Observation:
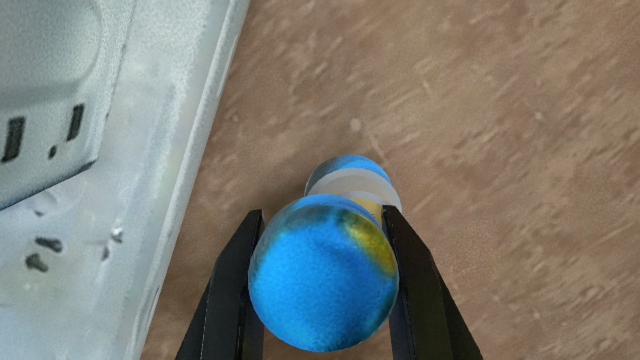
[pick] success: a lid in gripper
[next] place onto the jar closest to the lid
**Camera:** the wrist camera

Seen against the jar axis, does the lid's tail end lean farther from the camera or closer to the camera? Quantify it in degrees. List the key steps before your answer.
If it were straight, the lid would be seen about 25° from end-on
It's seen about 18° from end-on
Its tail end leans 25 - 18 = 7° closer to the camera, so its leading end points farther from the camera
=> 7° closer
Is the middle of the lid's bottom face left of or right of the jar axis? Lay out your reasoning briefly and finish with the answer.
Leading end at (323, 257), jar at (355, 236)
Gap along the axis ≈ 11.7 mm
Pushed straight on, it lands at (323, 239)
Its miss has a component of 32.8 px left
Scale that way ≈ 3.55 px/mm
Offset = 32.8 / 3.55 = 9.2 mm
=> Left
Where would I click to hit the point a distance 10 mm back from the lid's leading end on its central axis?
(323, 270)
